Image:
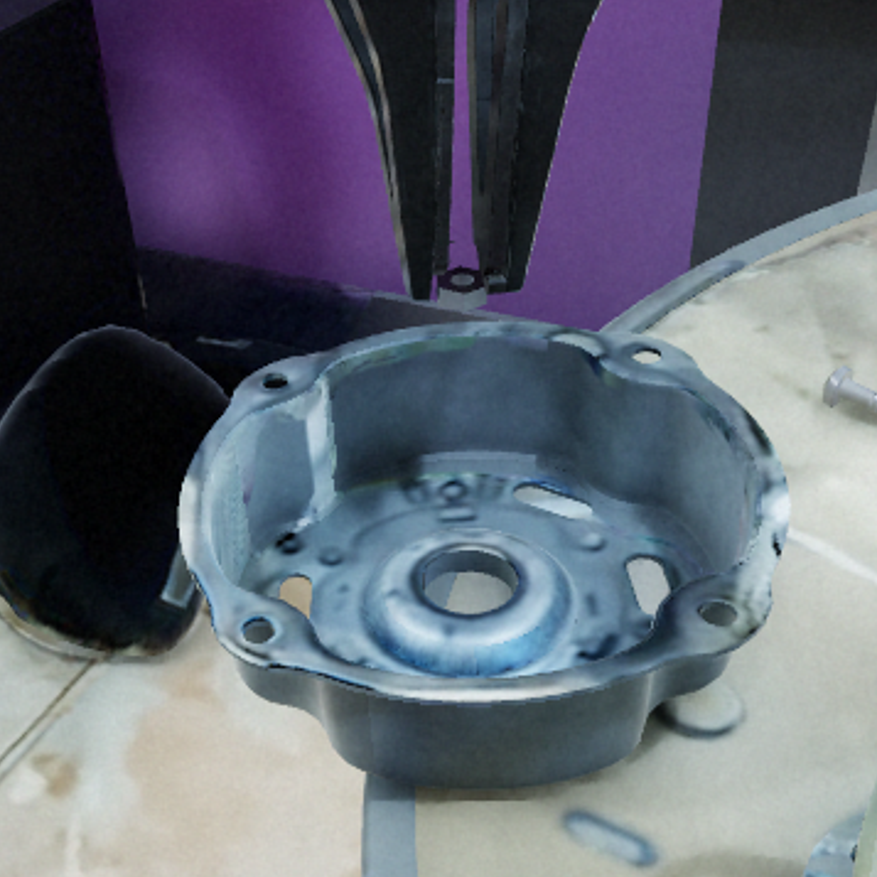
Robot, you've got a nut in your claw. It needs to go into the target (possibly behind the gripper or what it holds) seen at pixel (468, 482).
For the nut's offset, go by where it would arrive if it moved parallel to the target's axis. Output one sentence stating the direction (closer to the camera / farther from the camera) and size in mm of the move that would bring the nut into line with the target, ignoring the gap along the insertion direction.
Move it 26.5 mm closer to the camera.
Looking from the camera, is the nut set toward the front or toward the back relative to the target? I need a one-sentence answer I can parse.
It is set toward the back.
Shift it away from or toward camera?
Toward
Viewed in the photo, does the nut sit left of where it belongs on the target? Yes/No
Yes
